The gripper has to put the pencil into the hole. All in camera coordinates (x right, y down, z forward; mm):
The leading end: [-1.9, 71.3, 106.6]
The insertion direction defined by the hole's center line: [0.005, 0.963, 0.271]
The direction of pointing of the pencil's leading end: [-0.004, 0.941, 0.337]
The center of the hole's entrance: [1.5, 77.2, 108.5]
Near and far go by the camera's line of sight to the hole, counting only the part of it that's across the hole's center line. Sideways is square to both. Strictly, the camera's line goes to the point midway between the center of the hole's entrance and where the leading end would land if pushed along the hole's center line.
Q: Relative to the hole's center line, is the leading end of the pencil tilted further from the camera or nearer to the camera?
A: Further
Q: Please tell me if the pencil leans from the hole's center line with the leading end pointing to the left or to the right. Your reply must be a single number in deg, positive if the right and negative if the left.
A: 0
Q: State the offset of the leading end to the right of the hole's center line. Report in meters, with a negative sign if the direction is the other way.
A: -0.003
